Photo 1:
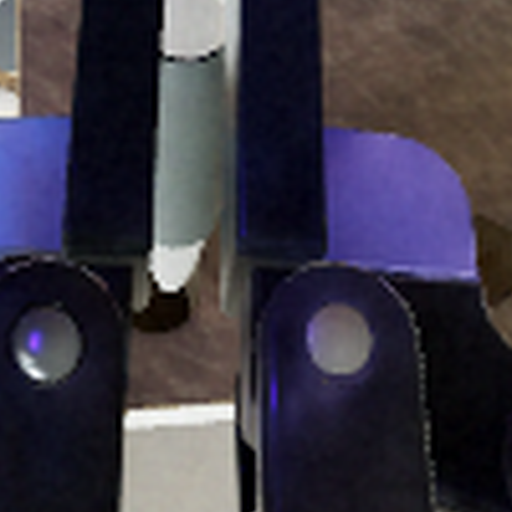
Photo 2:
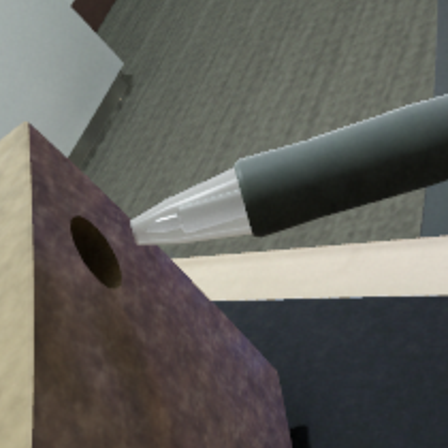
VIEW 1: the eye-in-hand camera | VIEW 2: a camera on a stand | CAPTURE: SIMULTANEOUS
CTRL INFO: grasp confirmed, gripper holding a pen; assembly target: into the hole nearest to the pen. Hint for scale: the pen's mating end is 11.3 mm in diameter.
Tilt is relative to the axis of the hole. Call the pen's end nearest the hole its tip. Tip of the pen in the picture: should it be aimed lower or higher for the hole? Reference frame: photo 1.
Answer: higher
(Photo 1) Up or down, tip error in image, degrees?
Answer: Down 20.1°
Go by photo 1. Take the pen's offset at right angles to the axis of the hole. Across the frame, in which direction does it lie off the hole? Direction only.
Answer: right
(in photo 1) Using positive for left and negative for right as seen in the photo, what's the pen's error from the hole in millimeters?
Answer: -1.6 mm
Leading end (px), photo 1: (170, 278)
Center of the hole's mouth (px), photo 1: (156, 284)
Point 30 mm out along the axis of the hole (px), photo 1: (164, 250)
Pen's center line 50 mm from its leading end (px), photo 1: (187, 51)
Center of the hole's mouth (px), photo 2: (96, 252)
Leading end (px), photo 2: (134, 232)
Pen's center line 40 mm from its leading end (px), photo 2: (390, 156)
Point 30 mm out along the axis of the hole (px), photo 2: (256, 142)
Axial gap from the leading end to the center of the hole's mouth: 7.4 mm
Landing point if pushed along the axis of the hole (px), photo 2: (96, 258)
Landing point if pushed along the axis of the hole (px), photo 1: (168, 285)
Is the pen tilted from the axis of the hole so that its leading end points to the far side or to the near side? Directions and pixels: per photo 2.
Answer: Near side
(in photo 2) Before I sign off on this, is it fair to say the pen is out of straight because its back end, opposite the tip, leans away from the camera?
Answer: Yes
